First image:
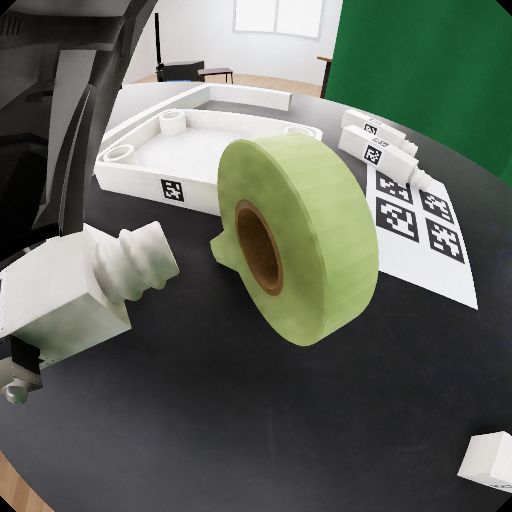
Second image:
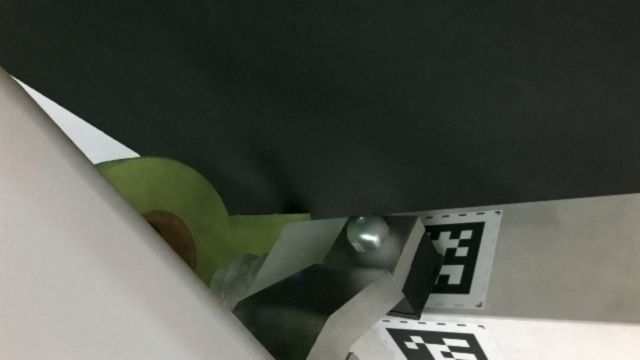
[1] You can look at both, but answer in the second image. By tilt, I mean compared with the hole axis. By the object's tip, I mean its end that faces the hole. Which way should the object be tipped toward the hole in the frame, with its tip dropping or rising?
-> rising
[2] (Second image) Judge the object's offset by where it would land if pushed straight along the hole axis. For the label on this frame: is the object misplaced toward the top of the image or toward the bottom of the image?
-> Bottom
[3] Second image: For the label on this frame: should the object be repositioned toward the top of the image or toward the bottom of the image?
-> Top
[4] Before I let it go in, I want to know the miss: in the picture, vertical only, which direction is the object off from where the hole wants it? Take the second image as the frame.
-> Down
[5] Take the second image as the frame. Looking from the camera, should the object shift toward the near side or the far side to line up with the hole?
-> Near side
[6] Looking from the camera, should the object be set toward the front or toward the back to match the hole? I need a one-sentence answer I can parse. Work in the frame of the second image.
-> It should be set toward the front.
